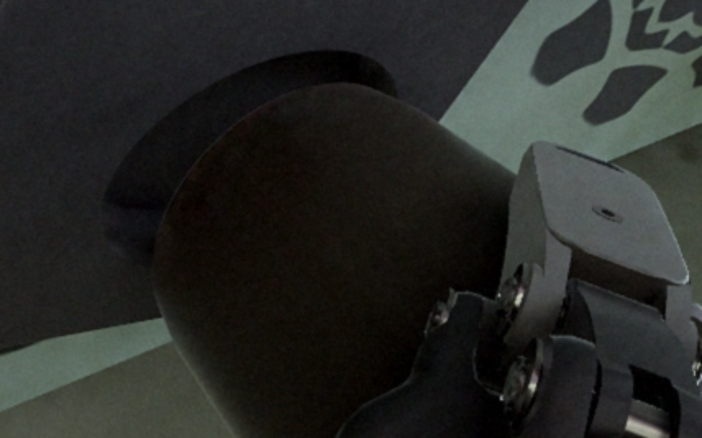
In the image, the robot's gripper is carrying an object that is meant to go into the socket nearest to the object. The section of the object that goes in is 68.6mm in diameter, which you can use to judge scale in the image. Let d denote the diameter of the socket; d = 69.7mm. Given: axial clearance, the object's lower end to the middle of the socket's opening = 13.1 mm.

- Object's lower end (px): (287, 212)
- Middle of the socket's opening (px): (259, 167)
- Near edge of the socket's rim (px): (211, 84)
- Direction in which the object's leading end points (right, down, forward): [-0.63, -0.47, 0.62]
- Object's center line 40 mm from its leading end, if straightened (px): (380, 374)
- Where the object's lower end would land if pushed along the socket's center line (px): (260, 166)
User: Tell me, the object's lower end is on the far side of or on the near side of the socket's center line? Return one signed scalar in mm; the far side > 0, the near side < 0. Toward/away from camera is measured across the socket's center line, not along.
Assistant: -0.3
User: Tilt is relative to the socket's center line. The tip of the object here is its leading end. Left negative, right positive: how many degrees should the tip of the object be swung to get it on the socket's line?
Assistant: 12°
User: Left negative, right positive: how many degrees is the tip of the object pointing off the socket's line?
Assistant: -12°
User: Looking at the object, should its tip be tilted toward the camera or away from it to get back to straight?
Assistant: toward
